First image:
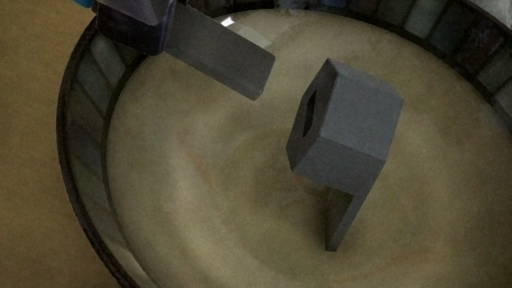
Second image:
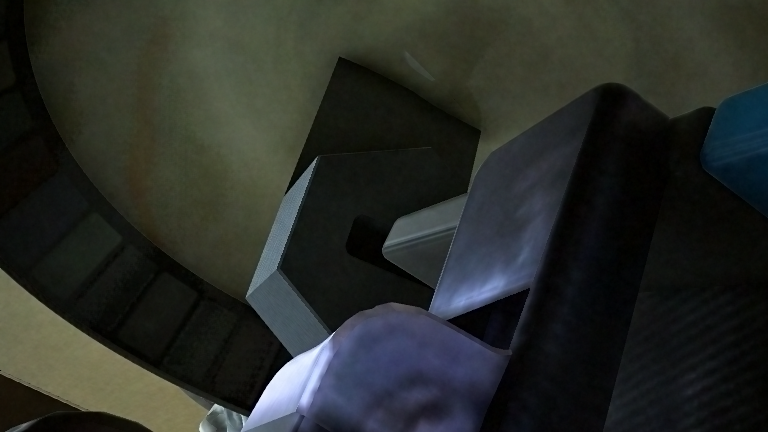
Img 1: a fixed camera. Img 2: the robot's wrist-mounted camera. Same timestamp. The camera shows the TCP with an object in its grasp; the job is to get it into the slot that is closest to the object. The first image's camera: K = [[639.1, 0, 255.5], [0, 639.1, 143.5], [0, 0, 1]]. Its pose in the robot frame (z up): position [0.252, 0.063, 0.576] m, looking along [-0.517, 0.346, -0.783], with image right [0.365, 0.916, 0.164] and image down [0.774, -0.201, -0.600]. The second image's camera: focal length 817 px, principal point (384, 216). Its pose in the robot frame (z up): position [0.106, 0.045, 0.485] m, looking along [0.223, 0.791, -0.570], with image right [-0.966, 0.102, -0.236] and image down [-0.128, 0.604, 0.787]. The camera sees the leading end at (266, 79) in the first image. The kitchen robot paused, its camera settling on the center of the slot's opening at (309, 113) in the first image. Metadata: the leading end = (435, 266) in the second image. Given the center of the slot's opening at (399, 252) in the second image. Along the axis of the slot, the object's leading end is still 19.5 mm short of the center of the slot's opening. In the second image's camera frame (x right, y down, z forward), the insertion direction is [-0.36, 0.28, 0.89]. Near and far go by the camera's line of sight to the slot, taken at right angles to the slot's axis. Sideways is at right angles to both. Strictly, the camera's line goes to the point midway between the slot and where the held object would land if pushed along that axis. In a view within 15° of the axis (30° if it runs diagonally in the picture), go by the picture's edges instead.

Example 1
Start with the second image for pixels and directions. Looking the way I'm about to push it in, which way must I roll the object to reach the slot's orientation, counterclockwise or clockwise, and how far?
Counterclockwise, 7°.
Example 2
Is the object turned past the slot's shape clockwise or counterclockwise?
clockwise
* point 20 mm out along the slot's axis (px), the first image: (257, 92)
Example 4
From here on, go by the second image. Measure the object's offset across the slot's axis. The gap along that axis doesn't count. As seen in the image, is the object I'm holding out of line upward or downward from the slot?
downward
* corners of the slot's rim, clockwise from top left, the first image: (316, 87), (311, 126), (302, 139), (307, 101)
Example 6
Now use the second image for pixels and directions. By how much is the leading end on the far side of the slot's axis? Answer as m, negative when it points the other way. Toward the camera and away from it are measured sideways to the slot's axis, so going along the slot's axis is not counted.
-0.0059
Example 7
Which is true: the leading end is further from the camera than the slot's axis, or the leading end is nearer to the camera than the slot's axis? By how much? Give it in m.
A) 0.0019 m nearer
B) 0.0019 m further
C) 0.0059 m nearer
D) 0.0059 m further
C
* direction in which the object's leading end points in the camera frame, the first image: [0.86, 0.47, 0.20]
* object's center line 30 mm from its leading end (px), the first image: (188, 34)
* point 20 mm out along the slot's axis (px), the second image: (449, 220)
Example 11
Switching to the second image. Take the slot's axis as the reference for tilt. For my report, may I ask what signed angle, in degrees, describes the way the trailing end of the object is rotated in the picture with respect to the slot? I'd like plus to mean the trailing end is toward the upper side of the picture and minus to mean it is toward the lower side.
-8°
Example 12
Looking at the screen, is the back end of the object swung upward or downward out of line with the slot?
downward
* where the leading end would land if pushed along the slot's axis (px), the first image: (318, 100)
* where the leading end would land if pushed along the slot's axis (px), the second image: (387, 292)
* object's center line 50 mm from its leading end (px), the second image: (682, 212)
